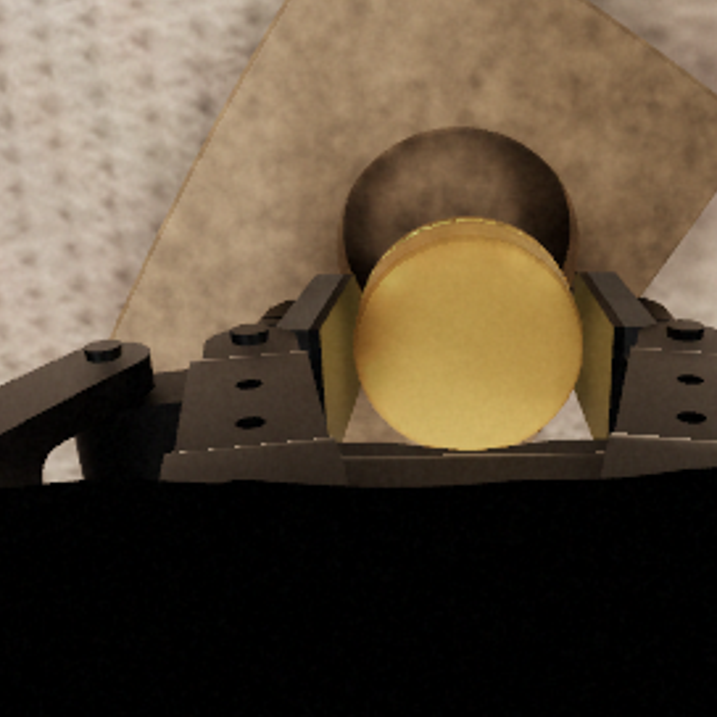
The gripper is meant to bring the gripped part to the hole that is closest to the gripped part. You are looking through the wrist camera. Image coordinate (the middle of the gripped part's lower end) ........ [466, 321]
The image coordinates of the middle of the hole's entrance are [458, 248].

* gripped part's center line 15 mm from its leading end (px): [468, 347]
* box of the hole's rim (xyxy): [336, 126, 579, 360]
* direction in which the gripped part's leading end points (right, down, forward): [-0.07, -0.32, 0.95]
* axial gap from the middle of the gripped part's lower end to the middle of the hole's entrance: 4 mm
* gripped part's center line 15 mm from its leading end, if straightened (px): [469, 353]
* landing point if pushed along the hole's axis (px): [465, 314]
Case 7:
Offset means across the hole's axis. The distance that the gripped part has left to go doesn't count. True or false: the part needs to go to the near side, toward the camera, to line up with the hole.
True
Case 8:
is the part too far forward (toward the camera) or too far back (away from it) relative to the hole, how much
too far back, 13 mm
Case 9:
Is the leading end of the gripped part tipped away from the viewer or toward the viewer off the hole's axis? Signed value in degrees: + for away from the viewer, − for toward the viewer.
4.1
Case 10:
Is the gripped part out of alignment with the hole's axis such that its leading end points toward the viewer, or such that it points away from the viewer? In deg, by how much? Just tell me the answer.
away, 4.1°
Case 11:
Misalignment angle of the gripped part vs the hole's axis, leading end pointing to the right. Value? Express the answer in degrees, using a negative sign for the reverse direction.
0.1
